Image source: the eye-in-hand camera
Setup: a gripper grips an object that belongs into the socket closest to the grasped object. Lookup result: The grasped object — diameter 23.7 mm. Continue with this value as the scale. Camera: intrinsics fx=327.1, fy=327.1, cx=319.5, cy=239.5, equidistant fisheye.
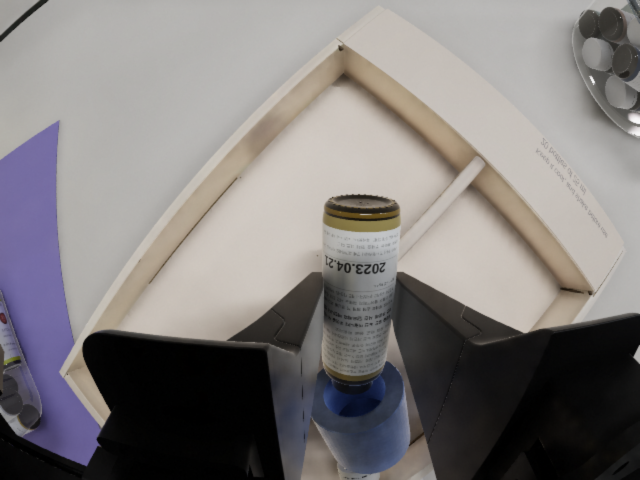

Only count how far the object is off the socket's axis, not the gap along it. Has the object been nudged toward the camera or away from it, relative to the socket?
Away from it
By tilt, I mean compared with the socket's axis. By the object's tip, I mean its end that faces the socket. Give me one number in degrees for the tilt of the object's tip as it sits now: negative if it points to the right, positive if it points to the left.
+16°
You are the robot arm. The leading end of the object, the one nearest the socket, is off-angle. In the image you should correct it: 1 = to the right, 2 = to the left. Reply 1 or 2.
1
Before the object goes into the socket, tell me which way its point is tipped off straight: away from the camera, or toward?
Toward
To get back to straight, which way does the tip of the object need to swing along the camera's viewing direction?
Away from the camera
